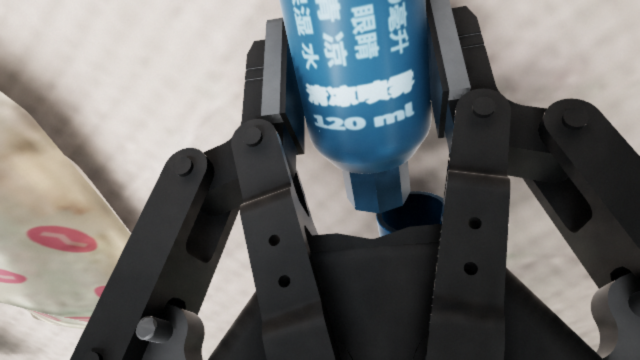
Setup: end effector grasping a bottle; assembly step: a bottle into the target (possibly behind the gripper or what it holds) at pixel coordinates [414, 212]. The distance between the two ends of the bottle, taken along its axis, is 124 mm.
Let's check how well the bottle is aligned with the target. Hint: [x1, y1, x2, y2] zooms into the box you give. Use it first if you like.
[200, 0, 560, 360]
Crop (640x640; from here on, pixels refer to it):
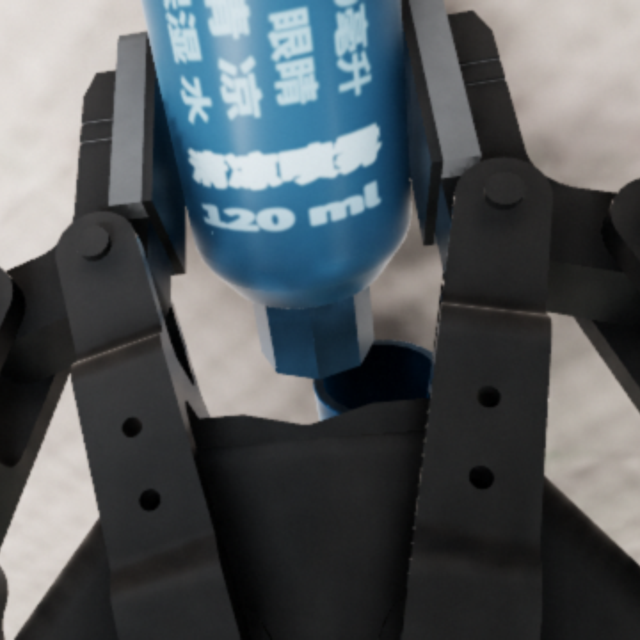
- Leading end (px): (317, 346)
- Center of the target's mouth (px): (380, 377)
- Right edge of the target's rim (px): (440, 373)
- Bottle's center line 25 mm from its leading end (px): (301, 234)
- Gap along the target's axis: 11.0 mm
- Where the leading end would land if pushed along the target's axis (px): (322, 389)
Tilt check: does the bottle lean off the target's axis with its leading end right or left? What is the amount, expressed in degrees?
1 deg right
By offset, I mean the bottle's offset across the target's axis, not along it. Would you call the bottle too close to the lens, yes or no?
Yes
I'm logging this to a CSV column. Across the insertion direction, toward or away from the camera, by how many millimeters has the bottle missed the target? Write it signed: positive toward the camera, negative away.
3.0
